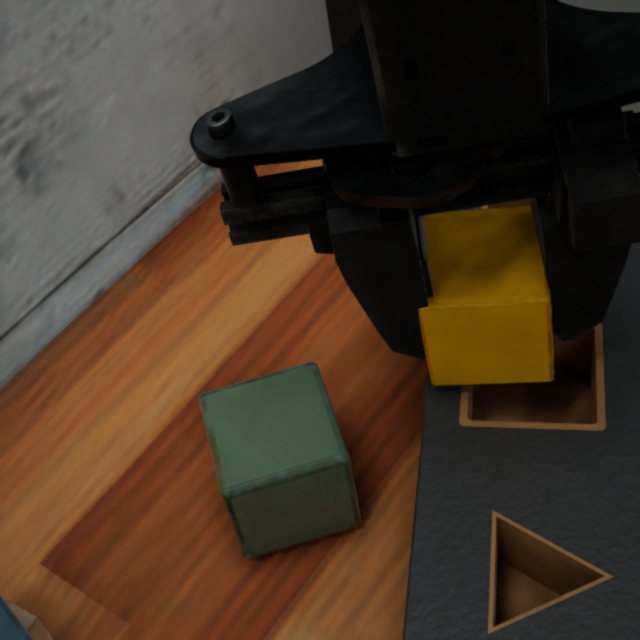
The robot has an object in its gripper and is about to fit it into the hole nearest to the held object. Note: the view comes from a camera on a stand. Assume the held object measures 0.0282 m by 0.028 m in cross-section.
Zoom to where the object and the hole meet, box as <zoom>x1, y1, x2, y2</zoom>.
<zoom>270, 140, 640, 510</zoom>
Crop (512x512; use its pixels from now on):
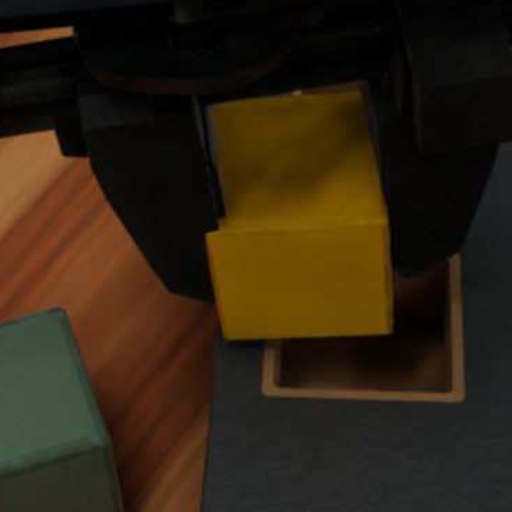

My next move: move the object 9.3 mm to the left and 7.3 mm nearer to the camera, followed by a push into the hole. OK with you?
Not yet. That move goes the wrong way. Swing the object's top 3° to the right and 4° further from the camera, pivoting on its leading end. Turn it 2° clockwise, as seen from its top. Move the object 9.3 mm to the right and 7.3 mm nearer to the camera. Then push it straight in.

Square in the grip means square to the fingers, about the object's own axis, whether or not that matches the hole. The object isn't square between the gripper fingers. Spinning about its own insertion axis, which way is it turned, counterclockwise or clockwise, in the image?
clockwise

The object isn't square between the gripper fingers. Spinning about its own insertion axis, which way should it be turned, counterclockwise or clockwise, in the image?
counterclockwise

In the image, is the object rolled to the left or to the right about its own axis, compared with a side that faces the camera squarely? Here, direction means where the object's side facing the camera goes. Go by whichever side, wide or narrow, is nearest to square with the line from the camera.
left
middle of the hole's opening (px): (363, 321)
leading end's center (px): (308, 272)
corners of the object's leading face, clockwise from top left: (228, 214), (388, 205), (395, 337), (223, 343)
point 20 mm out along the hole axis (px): (365, 241)
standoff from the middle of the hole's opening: 4.0 mm
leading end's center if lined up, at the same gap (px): (363, 306)
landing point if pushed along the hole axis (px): (308, 287)
